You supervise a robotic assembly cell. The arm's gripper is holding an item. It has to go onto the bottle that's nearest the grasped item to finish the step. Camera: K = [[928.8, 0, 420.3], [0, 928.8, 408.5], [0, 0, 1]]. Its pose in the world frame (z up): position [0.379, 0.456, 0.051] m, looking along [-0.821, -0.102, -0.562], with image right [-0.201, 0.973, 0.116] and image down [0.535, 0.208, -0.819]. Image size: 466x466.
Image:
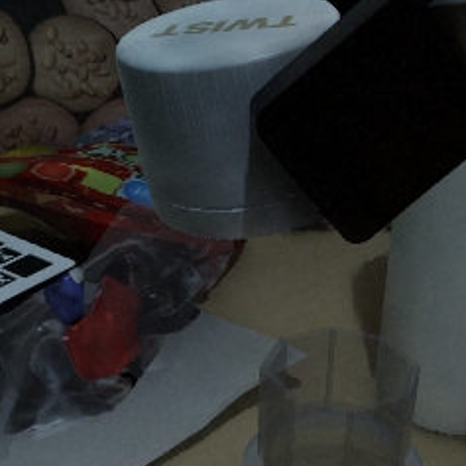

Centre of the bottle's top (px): (341, 367)
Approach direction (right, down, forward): [-0.12, 0.82, 0.56]
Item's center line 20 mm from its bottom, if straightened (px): (269, 36)
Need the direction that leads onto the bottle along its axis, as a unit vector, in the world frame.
[0.00, 0.00, -1.00]
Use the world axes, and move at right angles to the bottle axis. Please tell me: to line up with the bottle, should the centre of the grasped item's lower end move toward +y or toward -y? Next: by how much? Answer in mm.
+y, 12 mm
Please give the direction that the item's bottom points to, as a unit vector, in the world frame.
[-0.12, 0.21, -0.97]
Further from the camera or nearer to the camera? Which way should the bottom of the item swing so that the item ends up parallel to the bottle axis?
Nearer
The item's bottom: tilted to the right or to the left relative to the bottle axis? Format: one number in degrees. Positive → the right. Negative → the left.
+14
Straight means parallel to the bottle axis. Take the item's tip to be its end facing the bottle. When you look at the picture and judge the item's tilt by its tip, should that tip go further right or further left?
The tip should go further left.
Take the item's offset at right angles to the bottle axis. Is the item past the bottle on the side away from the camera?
No
